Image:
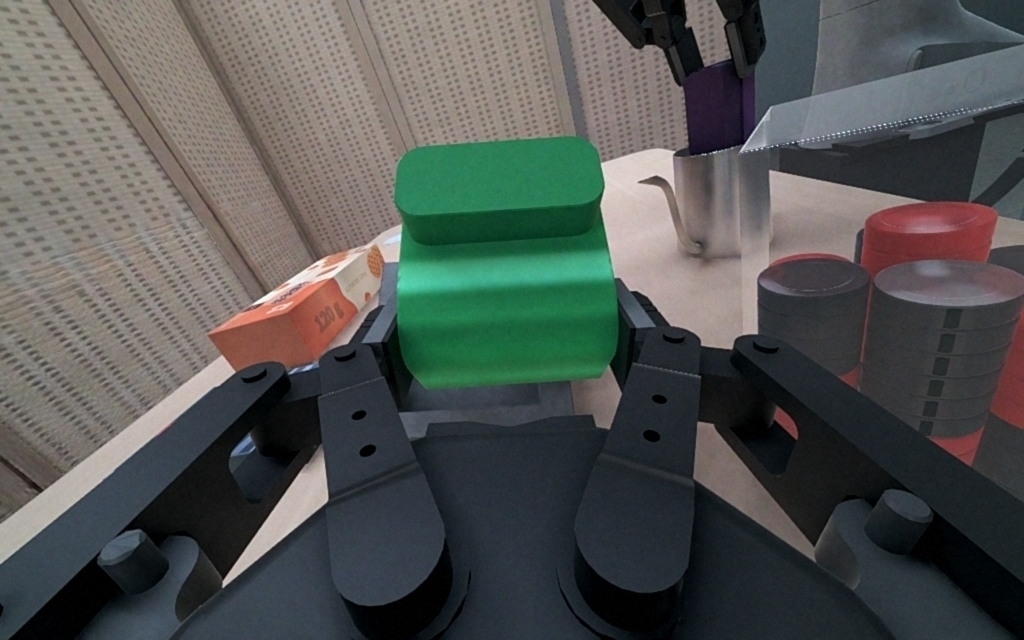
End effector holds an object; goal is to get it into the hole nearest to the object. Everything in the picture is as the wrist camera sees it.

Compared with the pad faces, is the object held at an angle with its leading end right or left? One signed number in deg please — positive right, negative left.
0
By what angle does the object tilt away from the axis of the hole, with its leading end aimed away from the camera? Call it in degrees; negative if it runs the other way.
3
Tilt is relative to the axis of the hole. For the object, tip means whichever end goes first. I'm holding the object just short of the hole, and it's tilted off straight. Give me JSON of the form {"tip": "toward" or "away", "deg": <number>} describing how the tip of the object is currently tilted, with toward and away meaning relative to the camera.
{"tip": "away", "deg": 3}
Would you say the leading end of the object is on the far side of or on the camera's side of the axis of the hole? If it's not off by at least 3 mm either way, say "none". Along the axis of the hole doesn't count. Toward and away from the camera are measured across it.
camera's side
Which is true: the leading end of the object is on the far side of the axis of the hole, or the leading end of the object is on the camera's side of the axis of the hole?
camera's side
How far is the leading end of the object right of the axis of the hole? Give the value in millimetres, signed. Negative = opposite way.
19
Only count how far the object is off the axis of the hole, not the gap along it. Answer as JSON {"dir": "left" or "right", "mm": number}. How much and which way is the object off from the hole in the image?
{"dir": "right", "mm": 19}
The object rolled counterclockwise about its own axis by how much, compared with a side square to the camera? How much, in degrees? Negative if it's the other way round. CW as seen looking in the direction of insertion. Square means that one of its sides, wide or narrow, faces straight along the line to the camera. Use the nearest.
-2
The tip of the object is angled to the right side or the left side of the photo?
It is angled to the right side.
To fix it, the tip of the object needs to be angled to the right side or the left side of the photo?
It needs to be angled to the left side.
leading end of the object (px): x=508, y=305
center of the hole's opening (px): x=468, y=341
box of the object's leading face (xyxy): [425, 234, 601, 390]
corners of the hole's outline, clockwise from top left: x=405, y=288, x=529, y=281, x=542, y=403, x=394, y=413
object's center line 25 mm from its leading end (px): x=505, y=270
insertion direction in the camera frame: [0.01, 0.48, 0.88]
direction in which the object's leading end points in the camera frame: [0.03, 0.43, 0.90]
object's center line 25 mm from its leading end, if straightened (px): x=507, y=266
